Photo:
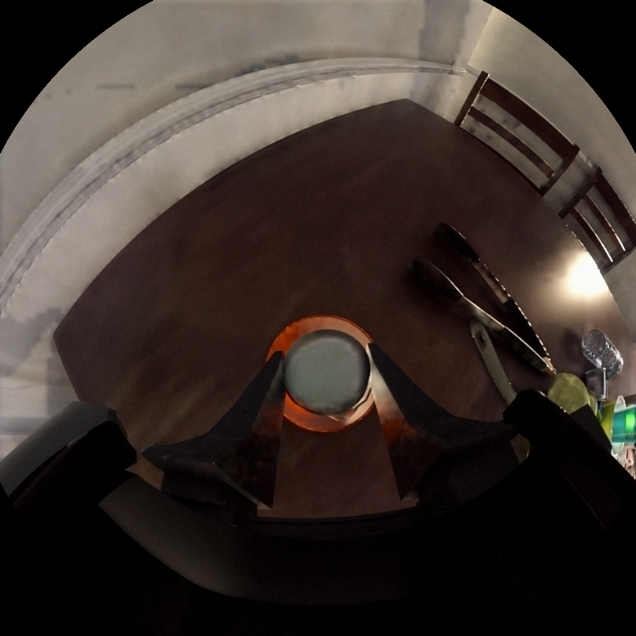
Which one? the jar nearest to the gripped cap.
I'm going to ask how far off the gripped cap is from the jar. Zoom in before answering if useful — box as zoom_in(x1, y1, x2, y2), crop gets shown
zoom_in(230, 290, 420, 480)
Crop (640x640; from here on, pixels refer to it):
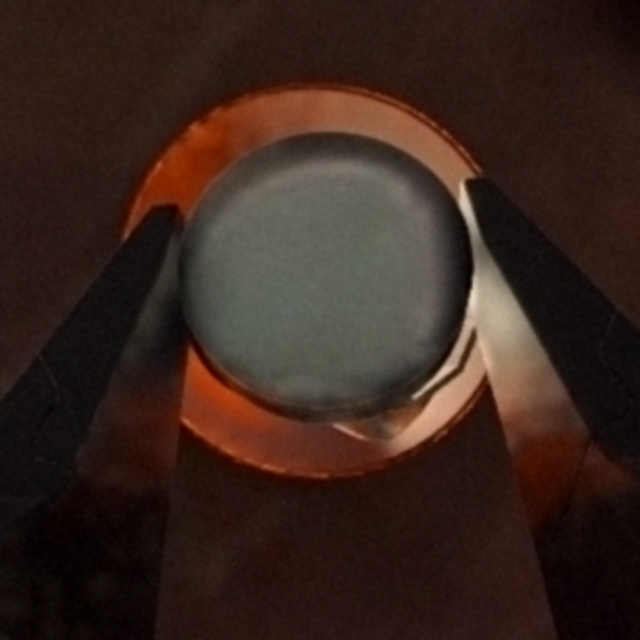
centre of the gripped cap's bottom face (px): [328, 289]
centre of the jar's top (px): [379, 304]
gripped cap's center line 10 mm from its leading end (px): [325, 263]
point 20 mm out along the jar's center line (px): [407, 294]
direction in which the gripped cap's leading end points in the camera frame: [0.08, 0.57, 0.82]
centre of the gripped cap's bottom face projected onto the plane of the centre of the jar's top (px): [321, 293]
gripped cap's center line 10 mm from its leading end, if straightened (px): [338, 283]
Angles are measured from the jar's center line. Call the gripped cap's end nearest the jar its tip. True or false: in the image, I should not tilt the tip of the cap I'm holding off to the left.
False
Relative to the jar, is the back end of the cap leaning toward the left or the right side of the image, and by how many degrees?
Toward the left side, 10 degrees
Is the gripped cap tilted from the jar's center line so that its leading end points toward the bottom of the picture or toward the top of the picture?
down
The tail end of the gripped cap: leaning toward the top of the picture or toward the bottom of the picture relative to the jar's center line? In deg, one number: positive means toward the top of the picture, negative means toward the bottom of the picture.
17
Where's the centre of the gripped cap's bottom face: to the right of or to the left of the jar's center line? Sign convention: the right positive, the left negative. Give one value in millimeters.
-9
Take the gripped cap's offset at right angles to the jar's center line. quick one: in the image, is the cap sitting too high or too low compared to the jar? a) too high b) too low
a
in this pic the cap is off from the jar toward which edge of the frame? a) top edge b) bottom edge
a
